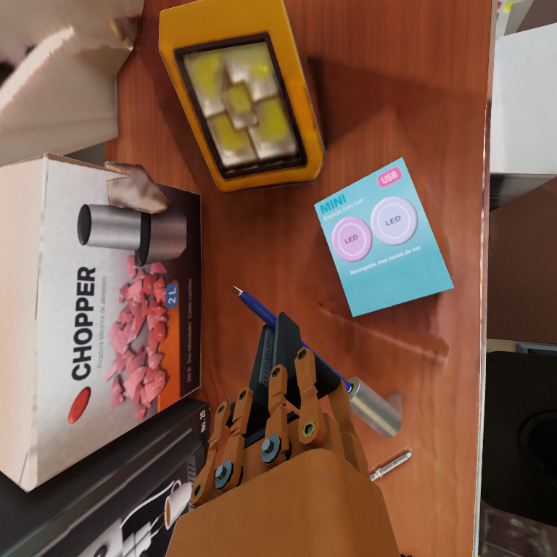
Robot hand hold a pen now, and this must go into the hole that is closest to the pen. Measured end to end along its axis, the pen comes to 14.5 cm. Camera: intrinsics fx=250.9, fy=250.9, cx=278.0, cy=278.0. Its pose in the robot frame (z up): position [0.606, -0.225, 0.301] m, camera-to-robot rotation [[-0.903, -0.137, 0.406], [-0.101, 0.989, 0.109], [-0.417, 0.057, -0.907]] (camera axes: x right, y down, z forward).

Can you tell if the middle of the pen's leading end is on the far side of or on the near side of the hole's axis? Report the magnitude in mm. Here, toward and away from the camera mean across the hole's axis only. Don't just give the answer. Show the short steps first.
Leading end at [348, 388], hole at [349, 389]
Gap along the axis ≈ 3.4 mm
Pushed straight in, it lands at [351, 391]
Its miss has a component of 3.0 px to the near side
Scale that way ≈ 0.55 px/mm
Offset = 3.0 / 0.55 = 5.5 mm
Answer: 5.5 mm to the near side
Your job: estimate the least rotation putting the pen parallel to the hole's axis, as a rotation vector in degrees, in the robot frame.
[5, 11, 7]
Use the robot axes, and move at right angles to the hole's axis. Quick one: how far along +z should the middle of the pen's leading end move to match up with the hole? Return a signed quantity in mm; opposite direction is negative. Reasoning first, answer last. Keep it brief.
Move toward the bottom of the picture ≈ -0.1 mm, along [0.41, 0.79, 0.45]
Move to the far side ≈ 5.5 mm, along [0.49, 0.22, -0.84]
z: -0.1 × 0.45 + 5.5 × -0.84 = -4.7 mm
Answer: -4.7
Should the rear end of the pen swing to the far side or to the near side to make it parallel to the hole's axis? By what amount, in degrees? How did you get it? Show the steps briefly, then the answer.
If it were straight, the pen would be seen about 62° from end-on
It's seen about 49° from end-on
Its rear end leans 62 - 49 = 13° to the near side, so its leading end points to the far side
Answer: 13° to the far side
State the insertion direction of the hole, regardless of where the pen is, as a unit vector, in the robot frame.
[-0.77, 0.57, -0.30]
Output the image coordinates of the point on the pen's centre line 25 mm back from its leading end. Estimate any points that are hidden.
[331, 373]
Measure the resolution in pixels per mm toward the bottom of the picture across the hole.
1.1
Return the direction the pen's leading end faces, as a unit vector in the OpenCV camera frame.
[0.70, 0.67, 0.26]
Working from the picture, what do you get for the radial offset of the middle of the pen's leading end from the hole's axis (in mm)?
5.5
